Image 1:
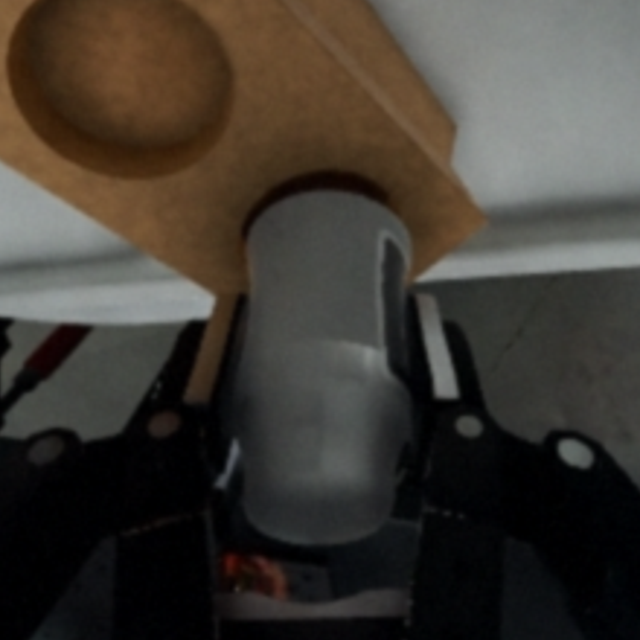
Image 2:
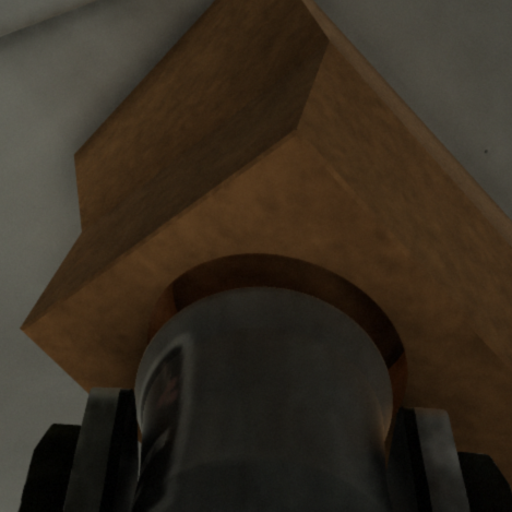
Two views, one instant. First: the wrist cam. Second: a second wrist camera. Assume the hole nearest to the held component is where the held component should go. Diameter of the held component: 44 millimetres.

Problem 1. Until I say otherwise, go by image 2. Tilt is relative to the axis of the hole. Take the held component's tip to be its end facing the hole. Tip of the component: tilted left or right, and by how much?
Left by 8.7°
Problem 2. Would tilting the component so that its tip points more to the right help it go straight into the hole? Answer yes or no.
yes
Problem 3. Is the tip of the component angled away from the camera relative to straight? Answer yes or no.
yes
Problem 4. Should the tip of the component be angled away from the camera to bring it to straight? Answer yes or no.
no
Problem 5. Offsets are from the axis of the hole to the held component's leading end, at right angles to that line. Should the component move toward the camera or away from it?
toward
